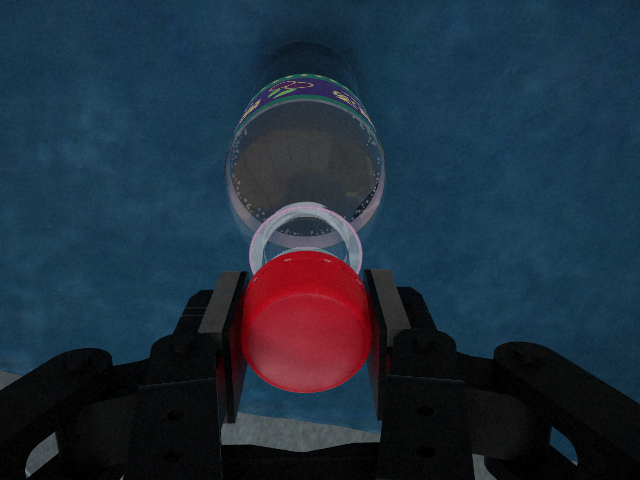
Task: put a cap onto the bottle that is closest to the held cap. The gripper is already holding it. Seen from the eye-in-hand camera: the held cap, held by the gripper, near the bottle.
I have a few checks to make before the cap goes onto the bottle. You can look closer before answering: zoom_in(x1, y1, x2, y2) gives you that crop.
zoom_in(200, 200, 380, 380)
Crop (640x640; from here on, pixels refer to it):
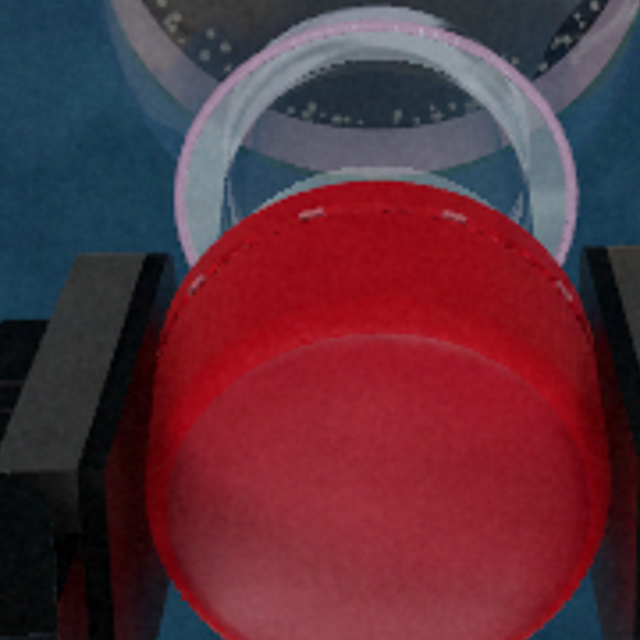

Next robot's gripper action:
Shift the cap 1.8 mm away from the camera. Then slide it straight on.
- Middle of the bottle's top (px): [376, 311]
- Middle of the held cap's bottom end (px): [376, 372]
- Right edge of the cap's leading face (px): [593, 371]
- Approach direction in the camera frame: [-0.02, -0.45, 0.89]
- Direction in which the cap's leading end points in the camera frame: [-0.03, -0.44, 0.90]
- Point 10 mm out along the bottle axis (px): [376, 384]

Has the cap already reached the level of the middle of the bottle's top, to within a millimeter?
No
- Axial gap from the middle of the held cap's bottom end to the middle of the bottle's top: 11.3 mm
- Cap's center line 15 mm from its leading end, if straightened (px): [375, 500]
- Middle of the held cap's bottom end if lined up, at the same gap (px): [376, 394]
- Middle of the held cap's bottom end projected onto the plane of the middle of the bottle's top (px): [376, 290]
